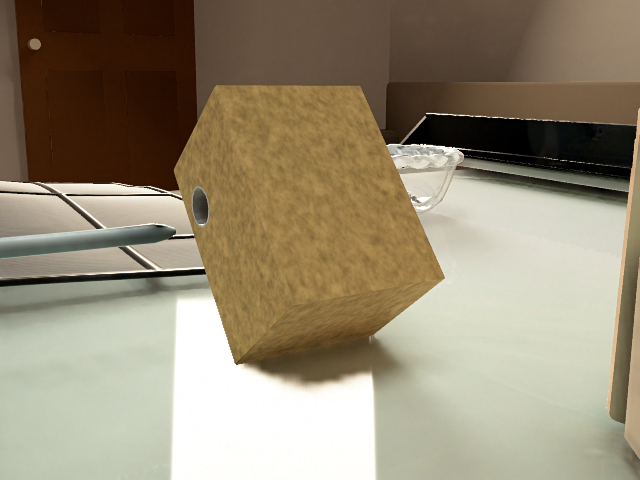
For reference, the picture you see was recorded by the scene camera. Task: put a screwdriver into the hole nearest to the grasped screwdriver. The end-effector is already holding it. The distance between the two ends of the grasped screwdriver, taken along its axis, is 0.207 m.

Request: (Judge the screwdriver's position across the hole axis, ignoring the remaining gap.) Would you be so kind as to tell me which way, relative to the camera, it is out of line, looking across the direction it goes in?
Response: Toward the camera
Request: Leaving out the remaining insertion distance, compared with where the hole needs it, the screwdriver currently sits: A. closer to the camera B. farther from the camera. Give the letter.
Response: A
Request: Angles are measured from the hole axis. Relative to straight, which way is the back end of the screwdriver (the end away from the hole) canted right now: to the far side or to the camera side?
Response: Far side
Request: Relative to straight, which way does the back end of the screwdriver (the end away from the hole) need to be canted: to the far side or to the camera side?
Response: Camera side
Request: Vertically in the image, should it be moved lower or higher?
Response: Higher
